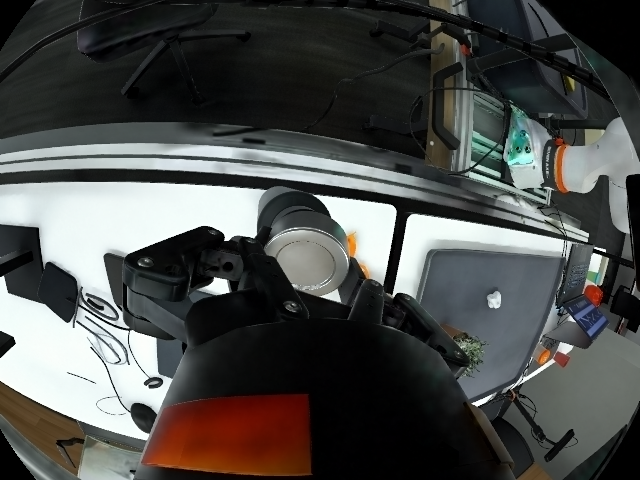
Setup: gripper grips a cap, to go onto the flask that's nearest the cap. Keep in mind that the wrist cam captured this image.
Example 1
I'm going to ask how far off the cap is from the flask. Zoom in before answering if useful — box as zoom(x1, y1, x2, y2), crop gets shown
zoom(260, 170, 380, 290)
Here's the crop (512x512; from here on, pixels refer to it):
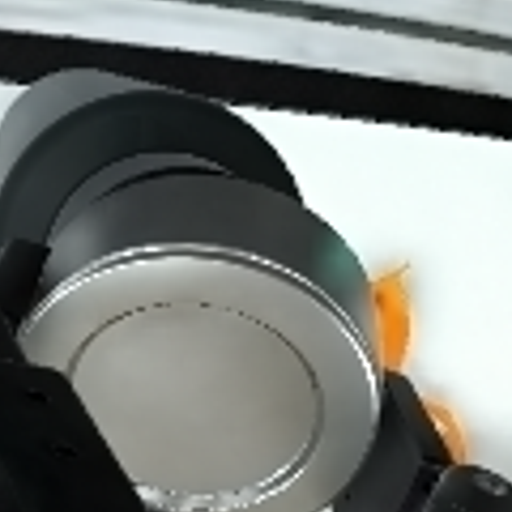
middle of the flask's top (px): (182, 299)
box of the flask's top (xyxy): [48, 165, 312, 427]
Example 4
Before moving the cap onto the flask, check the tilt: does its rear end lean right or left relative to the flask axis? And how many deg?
left, 15°
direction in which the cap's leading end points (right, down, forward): [0.04, -0.54, 0.84]
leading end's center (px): (203, 329)
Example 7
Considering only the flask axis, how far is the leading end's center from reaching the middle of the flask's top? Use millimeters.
Can't tell exactly at this size: probably 9 to 30 mm. A closer look would help.
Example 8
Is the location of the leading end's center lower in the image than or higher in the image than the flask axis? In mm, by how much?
0 mm
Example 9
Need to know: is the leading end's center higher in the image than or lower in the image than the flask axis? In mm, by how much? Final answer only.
0 mm
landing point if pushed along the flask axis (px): (181, 298)
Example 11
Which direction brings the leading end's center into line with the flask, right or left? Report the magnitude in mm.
0 mm
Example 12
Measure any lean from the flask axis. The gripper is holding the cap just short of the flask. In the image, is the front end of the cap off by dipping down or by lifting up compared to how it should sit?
up
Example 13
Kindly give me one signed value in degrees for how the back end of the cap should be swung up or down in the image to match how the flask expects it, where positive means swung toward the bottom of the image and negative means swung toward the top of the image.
-20°
